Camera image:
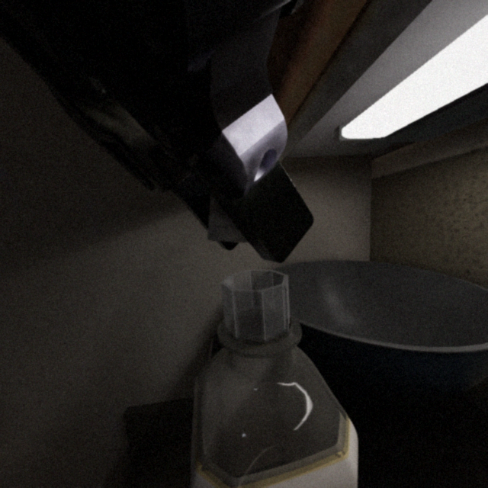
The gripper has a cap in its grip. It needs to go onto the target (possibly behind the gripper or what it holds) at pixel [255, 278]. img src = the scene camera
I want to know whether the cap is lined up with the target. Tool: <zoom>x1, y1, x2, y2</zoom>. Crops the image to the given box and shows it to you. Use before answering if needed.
<zoom>200, 190, 330, 320</zoom>
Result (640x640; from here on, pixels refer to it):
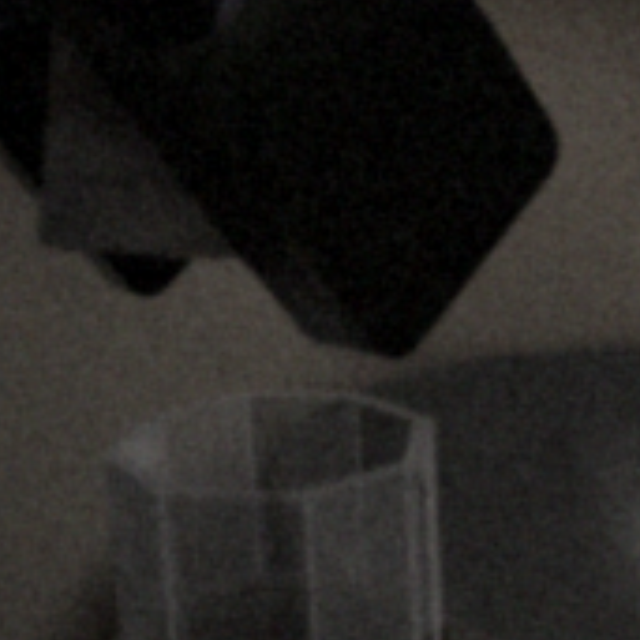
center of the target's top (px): (271, 435)
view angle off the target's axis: 71°
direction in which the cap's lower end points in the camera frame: [-0.03, 1.00, 0.08]
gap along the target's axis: 14.5 mm
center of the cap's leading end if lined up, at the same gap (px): (259, 254)
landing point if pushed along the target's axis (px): (240, 415)
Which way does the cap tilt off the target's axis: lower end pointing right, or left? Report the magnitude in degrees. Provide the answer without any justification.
5° left
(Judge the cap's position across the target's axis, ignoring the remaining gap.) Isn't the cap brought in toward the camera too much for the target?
No
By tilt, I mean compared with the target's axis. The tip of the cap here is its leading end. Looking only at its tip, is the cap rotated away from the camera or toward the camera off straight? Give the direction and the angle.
Toward the camera, 4°
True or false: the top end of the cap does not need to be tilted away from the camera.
True
